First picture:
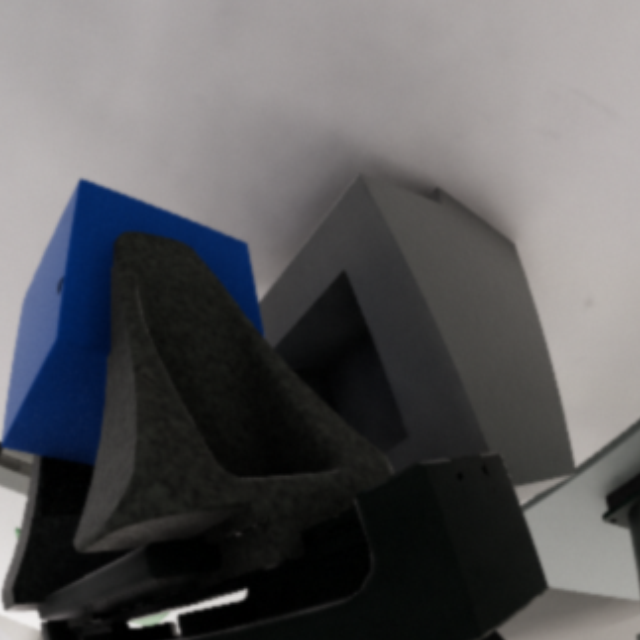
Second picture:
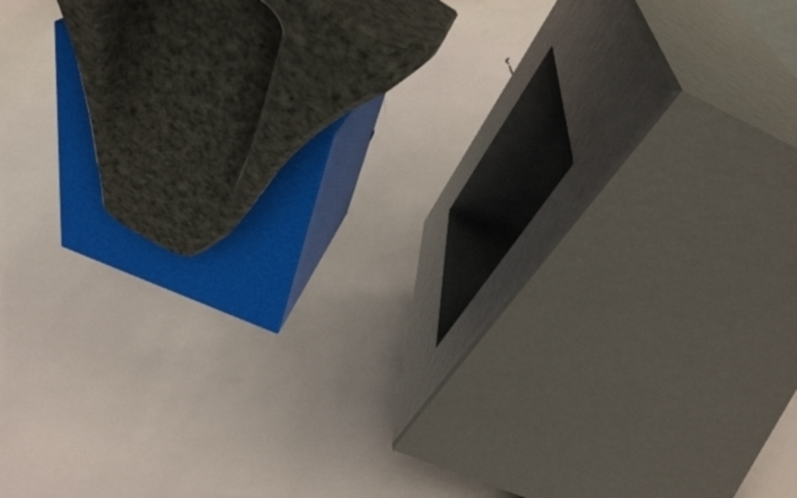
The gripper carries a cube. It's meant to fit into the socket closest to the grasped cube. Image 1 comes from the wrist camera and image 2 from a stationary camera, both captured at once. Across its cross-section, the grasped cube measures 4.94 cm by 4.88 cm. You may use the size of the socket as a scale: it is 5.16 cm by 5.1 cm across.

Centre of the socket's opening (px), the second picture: (495, 192)

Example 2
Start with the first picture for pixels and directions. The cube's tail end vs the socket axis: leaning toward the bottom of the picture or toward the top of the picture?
Up

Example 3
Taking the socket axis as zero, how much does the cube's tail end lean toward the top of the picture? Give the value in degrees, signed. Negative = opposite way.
10

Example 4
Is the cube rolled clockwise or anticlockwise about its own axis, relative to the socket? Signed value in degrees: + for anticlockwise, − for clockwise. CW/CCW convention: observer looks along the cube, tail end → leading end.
1
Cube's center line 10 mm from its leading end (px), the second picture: (301, 167)
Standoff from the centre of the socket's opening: 30.7 mm
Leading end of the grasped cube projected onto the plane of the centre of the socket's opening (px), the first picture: (302, 371)
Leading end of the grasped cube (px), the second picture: (344, 185)
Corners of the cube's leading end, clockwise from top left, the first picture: (249, 243), (278, 397), (173, 480), (166, 341)
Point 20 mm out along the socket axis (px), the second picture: (412, 155)
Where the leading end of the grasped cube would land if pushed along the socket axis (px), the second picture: (471, 240)
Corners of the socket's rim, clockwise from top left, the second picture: (552, 44), (574, 163), (435, 349), (449, 210)
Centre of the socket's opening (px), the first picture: (320, 394)
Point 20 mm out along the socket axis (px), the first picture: (261, 391)

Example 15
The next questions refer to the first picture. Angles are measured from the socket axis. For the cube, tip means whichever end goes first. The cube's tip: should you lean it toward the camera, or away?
toward

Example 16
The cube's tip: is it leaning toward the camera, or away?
away

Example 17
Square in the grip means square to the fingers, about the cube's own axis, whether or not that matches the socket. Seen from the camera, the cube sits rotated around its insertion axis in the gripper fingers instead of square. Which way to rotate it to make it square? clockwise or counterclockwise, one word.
clockwise

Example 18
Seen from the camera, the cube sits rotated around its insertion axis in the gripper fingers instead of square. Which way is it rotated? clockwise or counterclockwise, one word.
counterclockwise

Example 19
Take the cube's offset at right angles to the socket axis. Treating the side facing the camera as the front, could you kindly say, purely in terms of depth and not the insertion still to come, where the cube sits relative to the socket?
Behind it

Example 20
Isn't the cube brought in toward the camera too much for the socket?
No
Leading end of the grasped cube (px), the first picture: (211, 363)
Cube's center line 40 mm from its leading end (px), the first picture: (71, 324)

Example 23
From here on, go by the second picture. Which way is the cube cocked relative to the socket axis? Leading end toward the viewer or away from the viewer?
Toward

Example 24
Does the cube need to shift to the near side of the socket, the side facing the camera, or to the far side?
near

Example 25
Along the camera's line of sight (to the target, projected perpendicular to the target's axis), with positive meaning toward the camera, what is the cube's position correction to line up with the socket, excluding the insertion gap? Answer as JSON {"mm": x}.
{"mm": 1.7}
